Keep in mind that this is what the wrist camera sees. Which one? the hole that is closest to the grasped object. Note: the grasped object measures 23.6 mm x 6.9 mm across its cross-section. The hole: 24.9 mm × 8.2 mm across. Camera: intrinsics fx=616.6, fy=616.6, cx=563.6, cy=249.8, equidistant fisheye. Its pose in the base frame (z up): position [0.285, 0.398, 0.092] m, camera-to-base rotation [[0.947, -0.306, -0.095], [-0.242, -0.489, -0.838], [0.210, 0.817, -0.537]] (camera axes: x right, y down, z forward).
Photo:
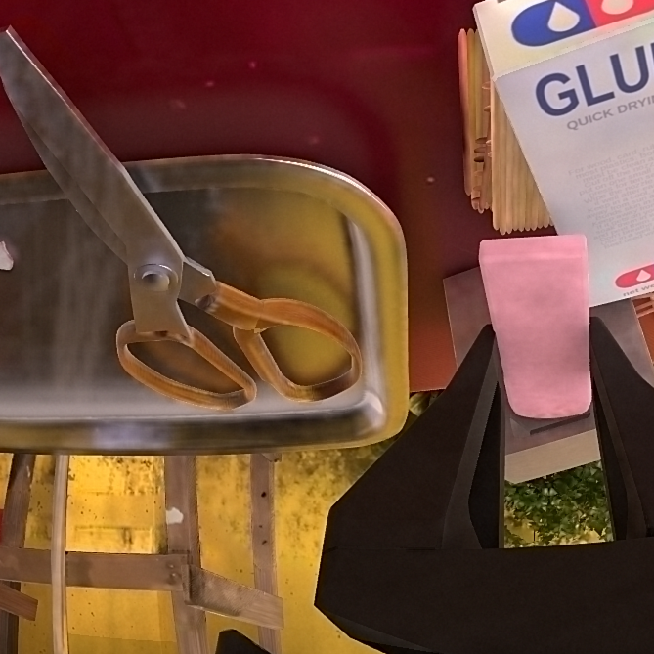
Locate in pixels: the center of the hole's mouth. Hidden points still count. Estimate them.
[549, 416]
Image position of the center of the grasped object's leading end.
[552, 410]
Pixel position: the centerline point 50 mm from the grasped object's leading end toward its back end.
[538, 296]
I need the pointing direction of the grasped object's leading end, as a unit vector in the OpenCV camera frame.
[0.05, 0.73, 0.68]
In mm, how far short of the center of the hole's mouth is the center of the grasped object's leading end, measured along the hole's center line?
4 mm
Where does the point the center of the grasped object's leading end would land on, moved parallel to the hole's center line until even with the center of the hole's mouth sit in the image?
[555, 413]
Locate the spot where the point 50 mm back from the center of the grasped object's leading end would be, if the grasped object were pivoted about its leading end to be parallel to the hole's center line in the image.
[494, 352]
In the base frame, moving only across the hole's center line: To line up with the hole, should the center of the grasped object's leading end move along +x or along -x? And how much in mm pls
-x, 2 mm
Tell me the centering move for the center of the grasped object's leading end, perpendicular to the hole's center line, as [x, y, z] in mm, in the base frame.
[-2.0, 0.0, 0.2]
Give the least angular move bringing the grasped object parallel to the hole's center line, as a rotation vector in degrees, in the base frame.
[14, 0, 14]
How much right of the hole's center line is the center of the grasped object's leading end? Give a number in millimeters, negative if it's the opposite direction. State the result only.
2
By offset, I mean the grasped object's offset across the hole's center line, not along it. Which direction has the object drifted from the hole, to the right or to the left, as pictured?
It has drifted to the right.
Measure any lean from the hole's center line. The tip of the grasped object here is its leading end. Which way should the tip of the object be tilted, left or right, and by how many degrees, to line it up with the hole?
Right, 10 degrees
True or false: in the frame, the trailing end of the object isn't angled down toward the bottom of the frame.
True
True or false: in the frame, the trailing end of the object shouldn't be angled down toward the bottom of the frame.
False
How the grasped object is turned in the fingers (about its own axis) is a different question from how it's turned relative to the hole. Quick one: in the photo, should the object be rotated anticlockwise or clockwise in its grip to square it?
It should be rotated anticlockwise in its grip.
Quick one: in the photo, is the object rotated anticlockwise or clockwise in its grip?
It's rotated clockwise in its grip.
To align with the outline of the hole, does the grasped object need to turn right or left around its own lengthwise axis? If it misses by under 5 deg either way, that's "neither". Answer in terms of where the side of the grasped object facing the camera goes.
right
